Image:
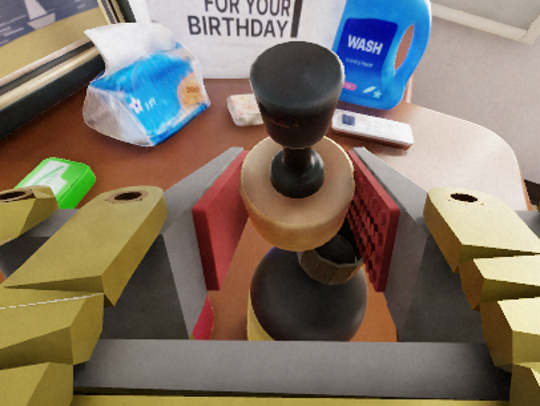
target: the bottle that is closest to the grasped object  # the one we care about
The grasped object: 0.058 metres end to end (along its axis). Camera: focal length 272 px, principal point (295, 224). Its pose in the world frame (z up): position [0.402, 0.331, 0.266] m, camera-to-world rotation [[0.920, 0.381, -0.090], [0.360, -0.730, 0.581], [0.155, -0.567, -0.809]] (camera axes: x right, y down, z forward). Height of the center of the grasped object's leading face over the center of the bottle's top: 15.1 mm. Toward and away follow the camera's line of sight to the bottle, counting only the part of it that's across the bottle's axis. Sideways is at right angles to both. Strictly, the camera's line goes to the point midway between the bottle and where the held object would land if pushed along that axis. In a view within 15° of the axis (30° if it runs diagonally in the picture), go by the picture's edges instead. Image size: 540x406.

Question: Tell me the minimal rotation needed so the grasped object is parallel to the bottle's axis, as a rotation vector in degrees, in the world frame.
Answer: [-14, 4, 0]
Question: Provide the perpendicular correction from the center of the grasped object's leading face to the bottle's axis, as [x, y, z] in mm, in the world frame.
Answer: [20.1, 6.3, 0.0]
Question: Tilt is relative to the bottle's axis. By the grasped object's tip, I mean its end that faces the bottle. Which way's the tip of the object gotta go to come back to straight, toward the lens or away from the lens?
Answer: Toward
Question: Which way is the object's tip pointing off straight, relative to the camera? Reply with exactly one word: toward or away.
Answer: away
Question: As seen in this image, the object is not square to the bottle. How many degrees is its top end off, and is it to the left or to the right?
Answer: 5 degrees, to the left
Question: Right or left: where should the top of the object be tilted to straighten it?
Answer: right
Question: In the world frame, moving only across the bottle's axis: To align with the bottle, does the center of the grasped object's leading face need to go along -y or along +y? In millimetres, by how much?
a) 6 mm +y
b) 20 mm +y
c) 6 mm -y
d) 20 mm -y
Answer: a
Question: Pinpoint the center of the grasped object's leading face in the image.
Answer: (297, 206)
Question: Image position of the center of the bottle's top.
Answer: (338, 235)
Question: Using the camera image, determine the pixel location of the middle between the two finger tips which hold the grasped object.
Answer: (297, 178)
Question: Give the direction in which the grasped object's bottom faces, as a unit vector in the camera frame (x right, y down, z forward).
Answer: [0.01, 0.40, 0.92]
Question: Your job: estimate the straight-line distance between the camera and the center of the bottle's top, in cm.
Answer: 12.2 cm
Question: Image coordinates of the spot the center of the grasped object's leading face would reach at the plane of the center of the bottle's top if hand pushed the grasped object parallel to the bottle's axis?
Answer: (291, 228)
